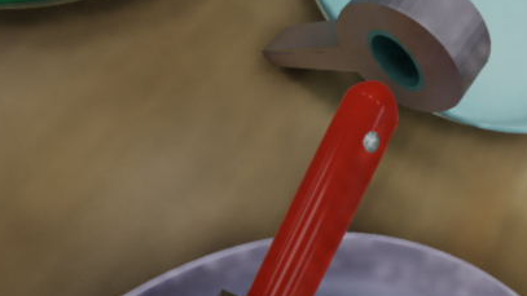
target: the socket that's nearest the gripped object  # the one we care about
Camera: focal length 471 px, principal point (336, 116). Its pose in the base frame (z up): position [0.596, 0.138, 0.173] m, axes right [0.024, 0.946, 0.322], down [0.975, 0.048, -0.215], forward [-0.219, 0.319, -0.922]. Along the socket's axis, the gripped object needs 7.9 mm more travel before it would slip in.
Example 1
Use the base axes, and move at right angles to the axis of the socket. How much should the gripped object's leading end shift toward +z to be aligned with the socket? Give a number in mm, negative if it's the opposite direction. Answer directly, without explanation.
-1

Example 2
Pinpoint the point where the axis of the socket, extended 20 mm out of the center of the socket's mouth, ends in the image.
(352, 114)

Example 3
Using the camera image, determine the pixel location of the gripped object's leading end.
(384, 84)

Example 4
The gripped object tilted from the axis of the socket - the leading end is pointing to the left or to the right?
left

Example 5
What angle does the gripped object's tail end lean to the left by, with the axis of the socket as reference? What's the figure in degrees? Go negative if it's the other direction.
-10.7

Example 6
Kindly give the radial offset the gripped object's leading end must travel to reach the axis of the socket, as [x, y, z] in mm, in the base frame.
[-0.8, -1.0, -0.8]

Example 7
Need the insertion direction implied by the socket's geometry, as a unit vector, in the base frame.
[-0.77, 0.64, 0.00]

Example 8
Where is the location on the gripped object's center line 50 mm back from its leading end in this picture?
(293, 261)

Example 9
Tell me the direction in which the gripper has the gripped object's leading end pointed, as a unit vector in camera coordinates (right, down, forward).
[0.45, -0.85, 0.28]

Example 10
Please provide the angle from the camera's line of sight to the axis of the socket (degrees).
58.5 degrees

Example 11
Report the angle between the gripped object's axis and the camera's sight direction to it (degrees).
67.8 degrees

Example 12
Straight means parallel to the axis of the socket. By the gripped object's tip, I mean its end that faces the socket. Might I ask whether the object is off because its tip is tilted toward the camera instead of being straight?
Yes

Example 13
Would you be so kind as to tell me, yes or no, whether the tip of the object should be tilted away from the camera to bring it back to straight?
Yes

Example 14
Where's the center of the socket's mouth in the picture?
(395, 61)

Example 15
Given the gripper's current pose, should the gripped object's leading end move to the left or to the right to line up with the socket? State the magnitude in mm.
left, 1 mm

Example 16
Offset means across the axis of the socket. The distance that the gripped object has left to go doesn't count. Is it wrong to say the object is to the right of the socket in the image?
No

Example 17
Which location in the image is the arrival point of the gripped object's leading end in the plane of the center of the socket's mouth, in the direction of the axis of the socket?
(400, 64)

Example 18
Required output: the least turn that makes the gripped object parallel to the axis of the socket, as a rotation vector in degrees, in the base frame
[-3, -3, -11]
